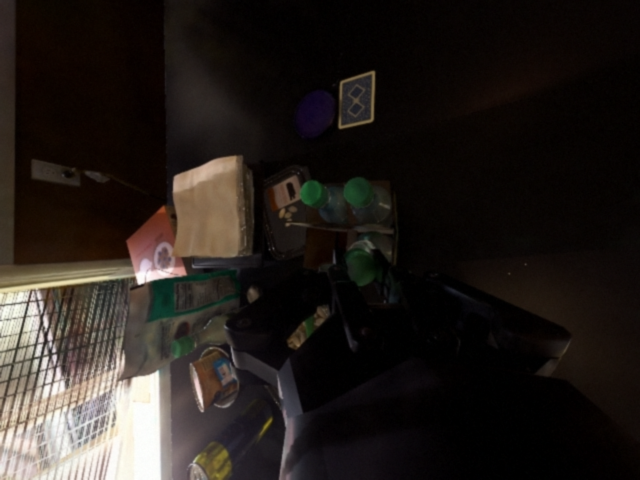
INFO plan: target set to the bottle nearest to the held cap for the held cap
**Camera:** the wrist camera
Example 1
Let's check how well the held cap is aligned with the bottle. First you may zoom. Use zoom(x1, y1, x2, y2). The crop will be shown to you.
zoom(300, 210, 400, 310)
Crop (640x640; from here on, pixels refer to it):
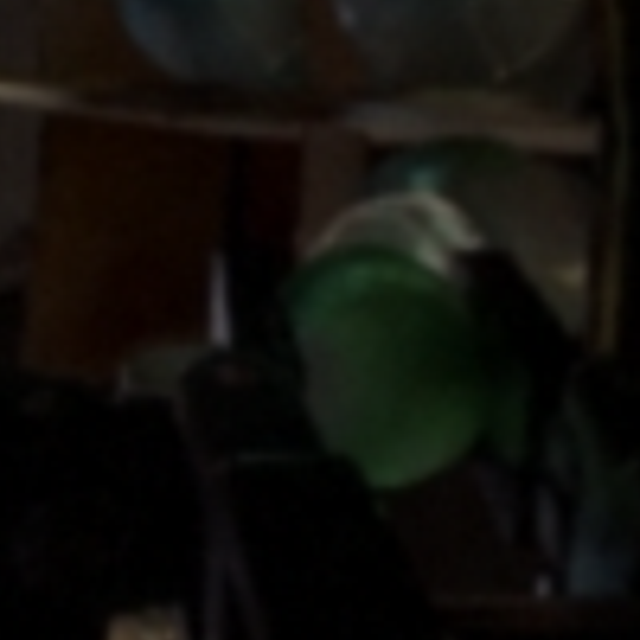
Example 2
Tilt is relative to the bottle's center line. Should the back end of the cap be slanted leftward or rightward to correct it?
It should be slanted leftward.
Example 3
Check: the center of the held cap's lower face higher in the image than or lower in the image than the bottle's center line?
Lower
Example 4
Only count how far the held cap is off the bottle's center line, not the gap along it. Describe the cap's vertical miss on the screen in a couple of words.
Too far down
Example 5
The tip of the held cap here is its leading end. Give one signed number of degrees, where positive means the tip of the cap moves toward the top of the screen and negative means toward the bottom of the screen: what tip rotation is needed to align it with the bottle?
-16
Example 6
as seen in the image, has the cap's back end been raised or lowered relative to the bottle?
it's been lowered.
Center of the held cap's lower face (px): [360, 333]
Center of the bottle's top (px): [373, 277]
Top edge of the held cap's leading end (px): [365, 242]
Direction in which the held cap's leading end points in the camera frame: [0.01, -0.25, 0.97]
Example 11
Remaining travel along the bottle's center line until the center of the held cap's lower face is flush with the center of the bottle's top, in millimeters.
Hard to tell from nearly end-on: about 5 to 24 mm. A look from the side would help.
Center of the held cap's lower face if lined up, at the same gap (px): [342, 282]
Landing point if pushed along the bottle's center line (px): [390, 324]
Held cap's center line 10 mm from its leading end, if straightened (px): [340, 340]
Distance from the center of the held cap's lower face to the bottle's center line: 7.0 mm
